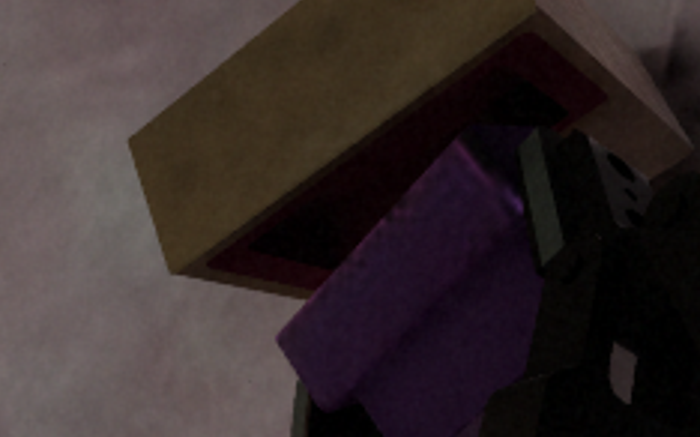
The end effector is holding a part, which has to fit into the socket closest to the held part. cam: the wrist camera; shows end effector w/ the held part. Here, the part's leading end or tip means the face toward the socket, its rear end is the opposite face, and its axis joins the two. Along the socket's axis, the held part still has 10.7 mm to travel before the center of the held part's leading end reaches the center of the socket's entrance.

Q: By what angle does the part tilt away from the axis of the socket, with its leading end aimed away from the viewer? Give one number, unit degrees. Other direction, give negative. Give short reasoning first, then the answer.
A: If it were straight, the part would be seen about 66° from end-on
It's seen about 71° from end-on
Its rear end leans 71 - 66 = 5° away from the viewer, so its leading end points toward the viewer
Final answer: -5
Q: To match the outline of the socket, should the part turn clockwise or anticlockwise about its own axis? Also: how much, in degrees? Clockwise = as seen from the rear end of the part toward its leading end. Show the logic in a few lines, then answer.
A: Across its leading end, its midline runs from [321, 329] to [512, 125]
Matched to the socket, that would run from [304, 331] to [525, 127]
So it's rolled about 11° anticlockwise
Final answer: 11° clockwise
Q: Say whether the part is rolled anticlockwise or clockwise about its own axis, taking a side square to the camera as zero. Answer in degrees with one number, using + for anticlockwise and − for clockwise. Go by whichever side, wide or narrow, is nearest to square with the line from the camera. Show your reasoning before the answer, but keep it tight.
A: Across its leading end, its midline runs from [321, 329] to [512, 125]
Square to the camera, that would run from [281, 328] to [536, 141]
So it's rolled about 30° anticlockwise
Final answer: 30
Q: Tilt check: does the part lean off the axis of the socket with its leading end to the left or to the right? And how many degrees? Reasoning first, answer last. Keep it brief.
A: Leading end at [410, 233]
30 mm back along its center line: [498, 354]
If it were straight, that would be at [470, 367]
The difference has a component of 31.2 px to the right
At about 5.3 px/mm, that's 31.2 / 5.3 = 5.9 mm
Its rear end leans asin(5.9 / 30) = 11° that way, so its leading end points to the left
Final answer: 11° left
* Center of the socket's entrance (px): [410, 179]
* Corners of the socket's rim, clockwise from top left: [243, 248], [502, 62], [571, 113], [338, 272]
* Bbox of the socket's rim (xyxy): [243, 62, 571, 272]
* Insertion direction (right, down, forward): [-0.39, -0.82, 0.42]
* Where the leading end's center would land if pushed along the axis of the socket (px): [391, 190]
